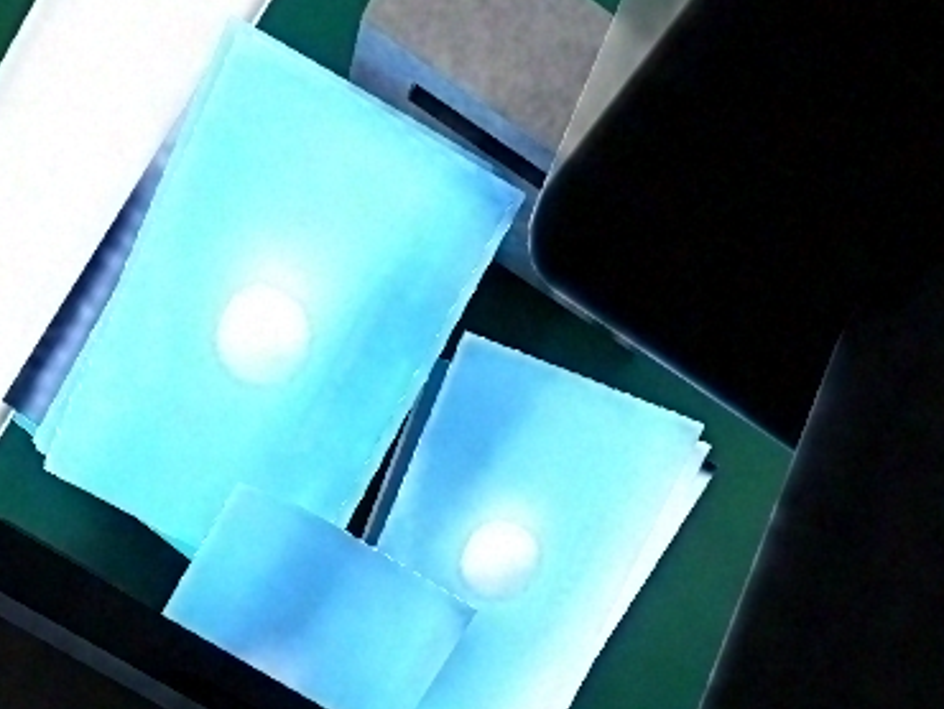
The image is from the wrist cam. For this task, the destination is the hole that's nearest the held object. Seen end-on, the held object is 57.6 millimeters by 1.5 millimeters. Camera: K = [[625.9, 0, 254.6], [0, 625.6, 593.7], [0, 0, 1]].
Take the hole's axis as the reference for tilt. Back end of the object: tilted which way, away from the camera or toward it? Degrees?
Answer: Toward the camera, 5°

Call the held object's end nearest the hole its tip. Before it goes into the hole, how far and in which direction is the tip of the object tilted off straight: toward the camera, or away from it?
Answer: 5° away from the camera

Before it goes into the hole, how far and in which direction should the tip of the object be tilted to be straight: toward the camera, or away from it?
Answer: 5° toward the camera

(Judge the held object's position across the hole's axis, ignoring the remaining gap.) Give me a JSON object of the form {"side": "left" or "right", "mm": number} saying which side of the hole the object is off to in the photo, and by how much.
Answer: {"side": "right", "mm": 6}

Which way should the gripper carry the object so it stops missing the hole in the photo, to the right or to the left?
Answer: It should carry it to the left.

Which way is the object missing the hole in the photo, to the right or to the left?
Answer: It's missing it to the right.

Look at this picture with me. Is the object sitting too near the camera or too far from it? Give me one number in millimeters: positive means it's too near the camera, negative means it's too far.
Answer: -2 mm

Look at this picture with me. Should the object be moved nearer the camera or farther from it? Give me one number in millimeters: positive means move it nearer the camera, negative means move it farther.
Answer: +2 mm
